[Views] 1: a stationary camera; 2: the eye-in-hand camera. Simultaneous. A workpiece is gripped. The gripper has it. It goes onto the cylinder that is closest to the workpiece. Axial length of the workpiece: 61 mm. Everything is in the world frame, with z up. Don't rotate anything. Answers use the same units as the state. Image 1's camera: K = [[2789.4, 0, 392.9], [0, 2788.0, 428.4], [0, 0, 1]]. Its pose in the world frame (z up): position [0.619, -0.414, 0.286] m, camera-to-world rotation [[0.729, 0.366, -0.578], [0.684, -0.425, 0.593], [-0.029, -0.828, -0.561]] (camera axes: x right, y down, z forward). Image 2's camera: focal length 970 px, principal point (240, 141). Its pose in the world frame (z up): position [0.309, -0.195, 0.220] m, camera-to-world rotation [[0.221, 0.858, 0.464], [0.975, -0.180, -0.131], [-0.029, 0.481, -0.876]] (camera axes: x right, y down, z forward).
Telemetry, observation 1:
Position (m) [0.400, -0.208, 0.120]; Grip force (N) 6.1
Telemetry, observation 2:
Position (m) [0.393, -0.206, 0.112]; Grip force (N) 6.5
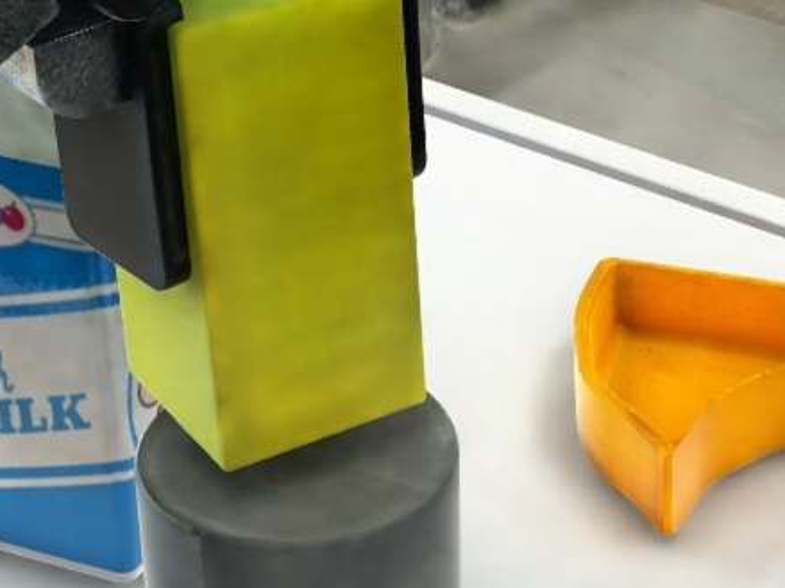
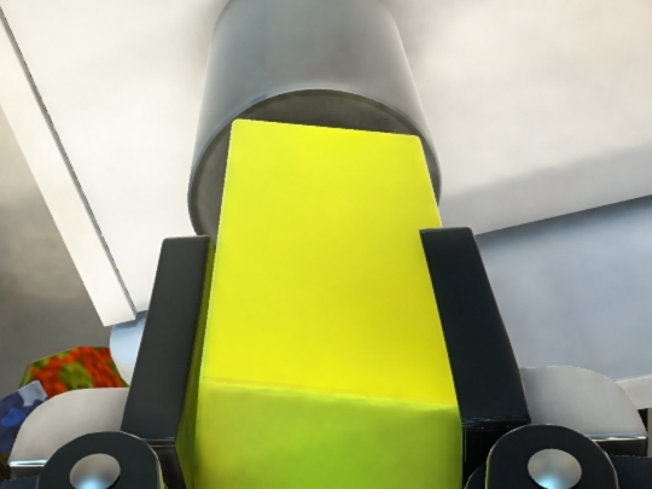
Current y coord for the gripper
-0.206 m

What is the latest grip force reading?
6.5 N
